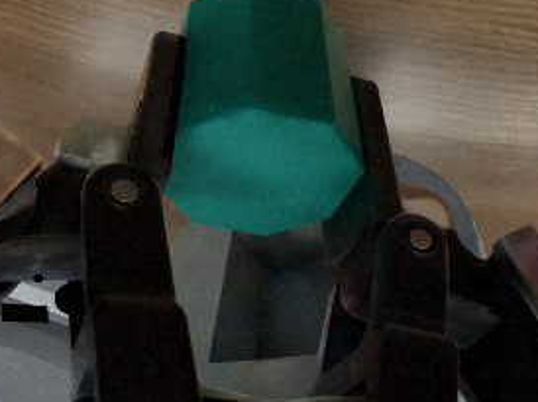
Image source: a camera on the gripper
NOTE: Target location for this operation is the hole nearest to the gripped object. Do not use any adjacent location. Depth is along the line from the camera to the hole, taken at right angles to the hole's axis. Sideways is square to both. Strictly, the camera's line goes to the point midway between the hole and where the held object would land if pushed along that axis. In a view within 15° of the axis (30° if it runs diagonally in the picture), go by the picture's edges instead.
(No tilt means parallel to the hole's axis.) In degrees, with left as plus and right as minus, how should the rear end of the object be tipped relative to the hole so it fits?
-3°
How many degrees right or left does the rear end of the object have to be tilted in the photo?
3° right.
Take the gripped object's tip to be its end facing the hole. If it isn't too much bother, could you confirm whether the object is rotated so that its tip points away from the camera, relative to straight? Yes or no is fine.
Yes
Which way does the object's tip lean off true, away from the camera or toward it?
Away
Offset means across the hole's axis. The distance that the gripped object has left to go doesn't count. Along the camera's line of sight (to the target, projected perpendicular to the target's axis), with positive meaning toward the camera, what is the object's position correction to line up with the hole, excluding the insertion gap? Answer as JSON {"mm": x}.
{"mm": 6.0}
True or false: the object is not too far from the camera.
False
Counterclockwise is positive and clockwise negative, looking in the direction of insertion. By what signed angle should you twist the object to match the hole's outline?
-5°
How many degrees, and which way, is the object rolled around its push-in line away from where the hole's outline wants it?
5° counterclockwise.
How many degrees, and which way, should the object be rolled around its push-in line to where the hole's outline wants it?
5° clockwise.
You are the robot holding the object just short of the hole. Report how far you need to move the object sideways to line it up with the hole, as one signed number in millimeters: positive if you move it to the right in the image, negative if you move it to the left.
-17.7 mm
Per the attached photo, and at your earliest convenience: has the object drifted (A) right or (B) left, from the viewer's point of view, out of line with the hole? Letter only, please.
A
